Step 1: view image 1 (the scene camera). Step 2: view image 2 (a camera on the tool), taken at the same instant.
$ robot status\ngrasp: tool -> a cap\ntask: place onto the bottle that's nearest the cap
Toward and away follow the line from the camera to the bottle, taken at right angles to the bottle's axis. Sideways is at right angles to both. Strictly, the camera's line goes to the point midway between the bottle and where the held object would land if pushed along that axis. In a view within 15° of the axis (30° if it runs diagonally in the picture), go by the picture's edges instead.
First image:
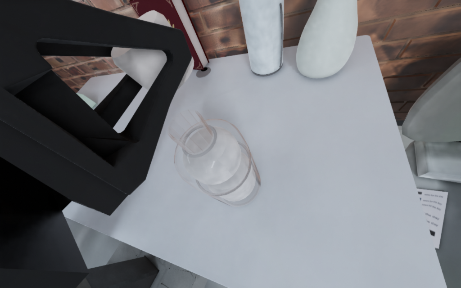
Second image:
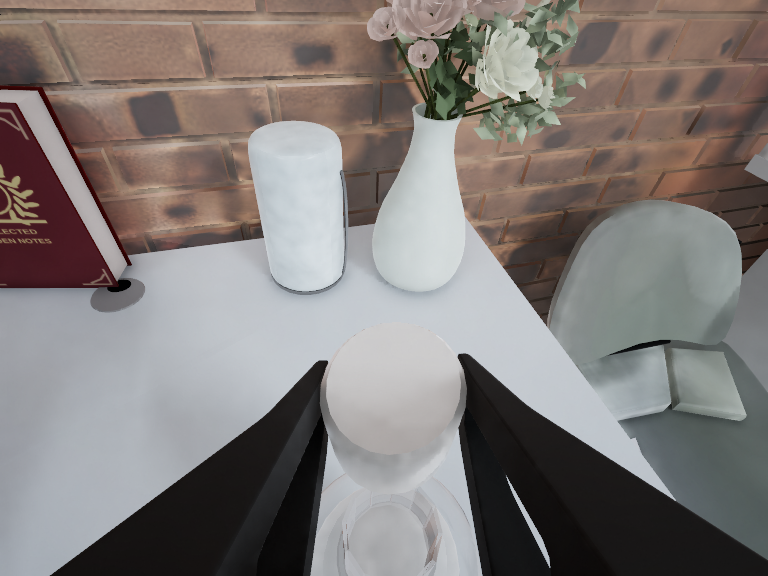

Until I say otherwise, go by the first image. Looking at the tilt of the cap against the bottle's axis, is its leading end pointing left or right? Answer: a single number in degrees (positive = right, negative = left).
9
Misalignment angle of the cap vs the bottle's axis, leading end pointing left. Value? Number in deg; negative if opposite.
-9
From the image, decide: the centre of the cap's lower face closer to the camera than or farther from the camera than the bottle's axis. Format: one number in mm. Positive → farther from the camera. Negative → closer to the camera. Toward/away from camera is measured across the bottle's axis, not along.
9
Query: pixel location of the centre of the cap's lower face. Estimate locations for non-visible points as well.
(172, 75)
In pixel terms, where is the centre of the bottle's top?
(184, 124)
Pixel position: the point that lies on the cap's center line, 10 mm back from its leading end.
(160, 63)
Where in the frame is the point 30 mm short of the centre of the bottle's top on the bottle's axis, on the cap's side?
(160, 97)
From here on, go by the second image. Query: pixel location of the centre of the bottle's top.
(392, 527)
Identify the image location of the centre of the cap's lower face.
(392, 424)
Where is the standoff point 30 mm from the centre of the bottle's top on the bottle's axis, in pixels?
(400, 494)
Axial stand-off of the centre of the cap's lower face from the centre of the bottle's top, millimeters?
33 mm
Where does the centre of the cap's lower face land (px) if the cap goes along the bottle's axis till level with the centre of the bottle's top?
(385, 468)
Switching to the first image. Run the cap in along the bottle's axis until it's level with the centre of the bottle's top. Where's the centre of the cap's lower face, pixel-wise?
(194, 107)
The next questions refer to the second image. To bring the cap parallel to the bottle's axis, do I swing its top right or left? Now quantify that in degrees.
2° right
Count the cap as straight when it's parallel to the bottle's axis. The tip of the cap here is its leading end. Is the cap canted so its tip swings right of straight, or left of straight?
Right
